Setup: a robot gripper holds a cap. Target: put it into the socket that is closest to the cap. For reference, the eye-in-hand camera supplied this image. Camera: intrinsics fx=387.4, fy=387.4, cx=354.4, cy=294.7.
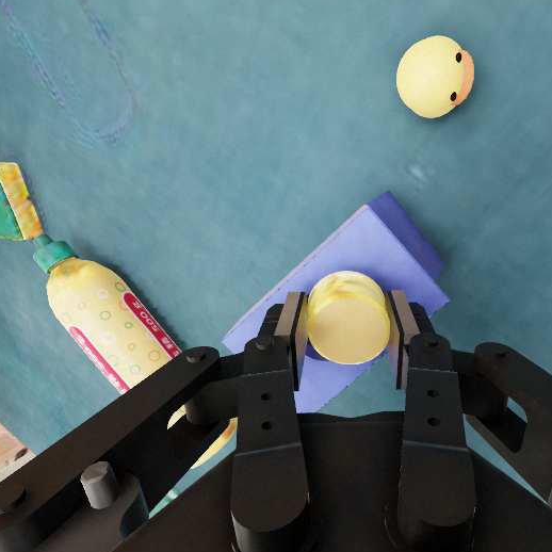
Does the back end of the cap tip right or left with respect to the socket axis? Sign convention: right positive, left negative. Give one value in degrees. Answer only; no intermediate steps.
+1
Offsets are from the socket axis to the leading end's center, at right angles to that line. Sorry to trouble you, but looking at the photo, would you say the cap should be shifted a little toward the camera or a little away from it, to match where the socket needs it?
away
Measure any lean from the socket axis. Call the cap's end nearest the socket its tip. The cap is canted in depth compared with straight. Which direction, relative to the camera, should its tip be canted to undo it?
Away from the camera
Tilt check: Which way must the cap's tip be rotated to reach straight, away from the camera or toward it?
The tip must be rotated 9° away from the camera.
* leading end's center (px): (346, 306)
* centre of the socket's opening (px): (326, 326)
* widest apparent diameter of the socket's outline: 76 px
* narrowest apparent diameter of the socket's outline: 71 px
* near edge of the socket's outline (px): (328, 289)
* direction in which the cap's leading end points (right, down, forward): [-0.04, -0.40, 0.92]
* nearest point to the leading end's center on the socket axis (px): (325, 333)
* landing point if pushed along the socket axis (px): (346, 301)
